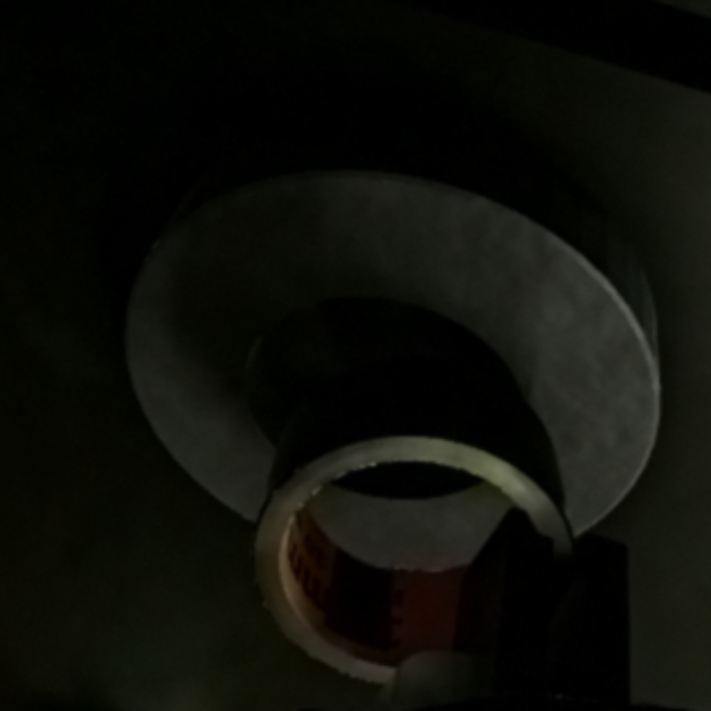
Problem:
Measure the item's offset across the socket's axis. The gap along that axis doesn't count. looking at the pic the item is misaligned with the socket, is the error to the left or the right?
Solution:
to the right

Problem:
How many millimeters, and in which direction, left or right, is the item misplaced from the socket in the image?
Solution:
8 mm, right

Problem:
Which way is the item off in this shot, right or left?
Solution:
It's off to the right.

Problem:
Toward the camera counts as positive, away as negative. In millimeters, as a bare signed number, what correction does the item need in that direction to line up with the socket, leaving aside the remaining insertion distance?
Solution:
6

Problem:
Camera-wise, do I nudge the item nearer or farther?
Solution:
nearer

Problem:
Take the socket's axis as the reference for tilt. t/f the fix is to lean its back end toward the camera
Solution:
false

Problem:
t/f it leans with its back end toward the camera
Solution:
true

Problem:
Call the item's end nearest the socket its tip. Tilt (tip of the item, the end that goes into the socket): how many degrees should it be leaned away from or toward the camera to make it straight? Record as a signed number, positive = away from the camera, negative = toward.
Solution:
-19°

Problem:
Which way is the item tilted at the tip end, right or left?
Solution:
Left

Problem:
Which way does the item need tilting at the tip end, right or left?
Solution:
Right
